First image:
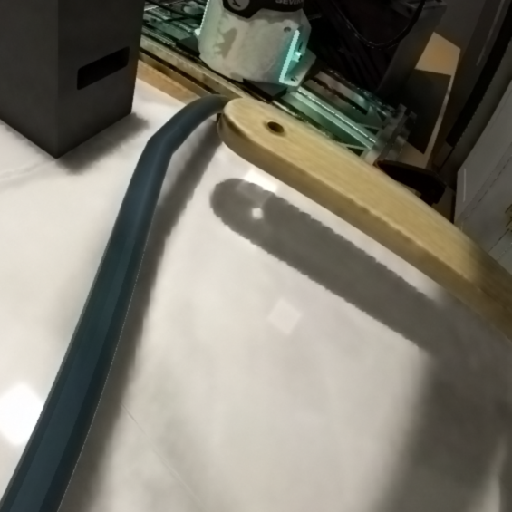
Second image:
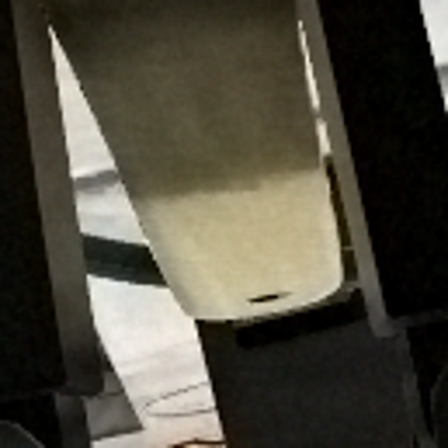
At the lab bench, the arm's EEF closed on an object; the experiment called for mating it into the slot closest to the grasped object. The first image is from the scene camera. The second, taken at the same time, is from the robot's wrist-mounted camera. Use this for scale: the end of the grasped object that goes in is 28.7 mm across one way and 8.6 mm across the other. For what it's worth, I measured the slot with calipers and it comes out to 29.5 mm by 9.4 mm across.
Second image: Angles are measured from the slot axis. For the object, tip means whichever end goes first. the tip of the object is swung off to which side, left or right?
right
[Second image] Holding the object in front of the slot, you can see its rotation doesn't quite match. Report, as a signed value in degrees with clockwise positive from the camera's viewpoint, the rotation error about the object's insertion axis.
+3.4 degrees
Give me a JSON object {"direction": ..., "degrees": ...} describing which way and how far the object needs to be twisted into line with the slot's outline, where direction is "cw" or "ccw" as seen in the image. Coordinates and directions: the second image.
{"direction": "ccw", "degrees": 3.4}
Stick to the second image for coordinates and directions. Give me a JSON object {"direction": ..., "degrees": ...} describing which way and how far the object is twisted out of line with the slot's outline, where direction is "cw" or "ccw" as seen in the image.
{"direction": "cw", "degrees": 3.4}
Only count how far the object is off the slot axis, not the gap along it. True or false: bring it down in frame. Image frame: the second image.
False
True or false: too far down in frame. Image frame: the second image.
True
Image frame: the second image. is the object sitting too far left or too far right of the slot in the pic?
too far left
